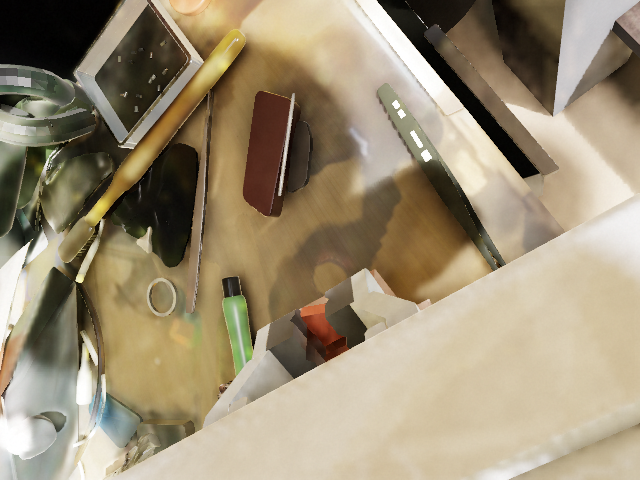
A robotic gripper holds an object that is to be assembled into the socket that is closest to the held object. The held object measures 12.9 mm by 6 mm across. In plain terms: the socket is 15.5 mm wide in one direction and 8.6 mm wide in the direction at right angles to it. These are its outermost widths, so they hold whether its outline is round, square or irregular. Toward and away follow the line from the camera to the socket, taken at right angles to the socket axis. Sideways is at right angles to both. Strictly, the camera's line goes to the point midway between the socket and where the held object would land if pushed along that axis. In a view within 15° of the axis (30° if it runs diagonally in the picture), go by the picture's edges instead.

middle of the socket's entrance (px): (340, 339)
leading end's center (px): (339, 334)
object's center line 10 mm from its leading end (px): (321, 314)
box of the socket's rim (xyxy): [320, 324, 359, 354]
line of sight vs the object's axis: 59°
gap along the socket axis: 3.2 mm
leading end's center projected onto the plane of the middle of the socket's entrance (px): (345, 341)
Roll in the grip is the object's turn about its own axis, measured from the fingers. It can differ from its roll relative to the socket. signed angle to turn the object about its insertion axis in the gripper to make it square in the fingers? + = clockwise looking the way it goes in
-6°
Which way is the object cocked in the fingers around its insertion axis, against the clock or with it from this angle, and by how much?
With the clock, 6°
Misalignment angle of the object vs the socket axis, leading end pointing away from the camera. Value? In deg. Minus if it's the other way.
2
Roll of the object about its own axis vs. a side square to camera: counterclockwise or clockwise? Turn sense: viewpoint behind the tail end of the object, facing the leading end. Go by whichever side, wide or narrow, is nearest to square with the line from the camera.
clockwise
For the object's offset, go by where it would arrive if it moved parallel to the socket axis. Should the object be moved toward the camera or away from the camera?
away from the camera
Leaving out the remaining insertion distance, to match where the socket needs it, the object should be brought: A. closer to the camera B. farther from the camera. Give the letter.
B
